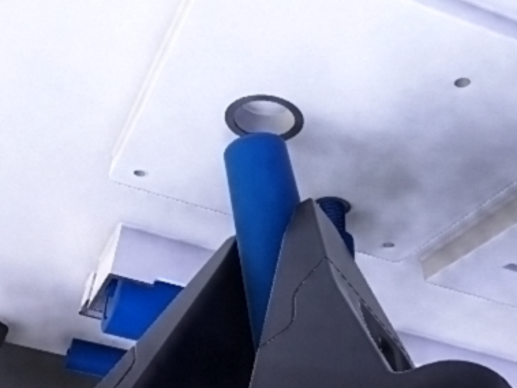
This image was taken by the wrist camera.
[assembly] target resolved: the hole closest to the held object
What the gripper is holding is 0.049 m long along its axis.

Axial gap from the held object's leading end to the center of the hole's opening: 14.6 mm
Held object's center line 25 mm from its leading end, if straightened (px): (247, 246)
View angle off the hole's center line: 53 degrees
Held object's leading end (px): (254, 150)

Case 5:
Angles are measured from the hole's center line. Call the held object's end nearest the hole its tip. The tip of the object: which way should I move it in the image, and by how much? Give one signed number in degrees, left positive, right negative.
-14°

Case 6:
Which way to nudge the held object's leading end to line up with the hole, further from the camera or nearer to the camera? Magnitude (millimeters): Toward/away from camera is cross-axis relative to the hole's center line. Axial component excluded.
Further, 7.0 mm

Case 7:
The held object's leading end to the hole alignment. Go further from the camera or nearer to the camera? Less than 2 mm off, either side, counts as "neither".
Further
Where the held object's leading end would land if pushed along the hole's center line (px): (258, 104)
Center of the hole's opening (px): (263, 120)

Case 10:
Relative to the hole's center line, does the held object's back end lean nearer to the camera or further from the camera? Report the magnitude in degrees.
Nearer, 1 degree
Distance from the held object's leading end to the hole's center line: 7.2 mm
